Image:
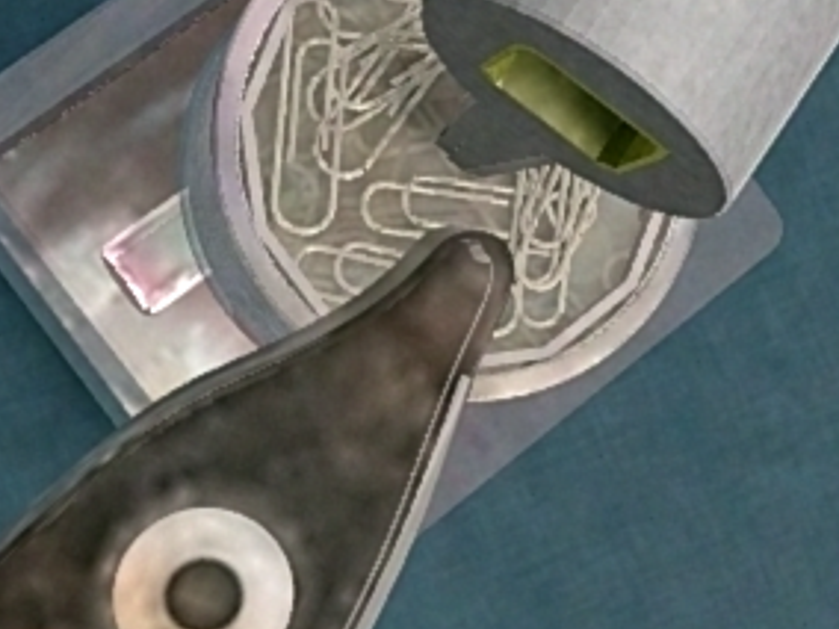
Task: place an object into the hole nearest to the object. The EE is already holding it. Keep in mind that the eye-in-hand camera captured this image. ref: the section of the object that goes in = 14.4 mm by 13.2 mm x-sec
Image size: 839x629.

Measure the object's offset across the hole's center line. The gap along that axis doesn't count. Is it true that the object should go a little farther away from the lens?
No
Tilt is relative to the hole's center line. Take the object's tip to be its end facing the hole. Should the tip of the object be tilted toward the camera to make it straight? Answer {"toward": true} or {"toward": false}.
{"toward": false}
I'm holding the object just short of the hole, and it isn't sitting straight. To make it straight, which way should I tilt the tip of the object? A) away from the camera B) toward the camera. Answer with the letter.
A
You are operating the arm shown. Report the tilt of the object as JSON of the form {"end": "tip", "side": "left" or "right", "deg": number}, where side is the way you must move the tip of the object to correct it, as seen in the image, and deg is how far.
{"end": "tip", "side": "left", "deg": 4}
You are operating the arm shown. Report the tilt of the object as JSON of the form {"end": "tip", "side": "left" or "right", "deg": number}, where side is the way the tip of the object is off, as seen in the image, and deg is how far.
{"end": "tip", "side": "right", "deg": 4}
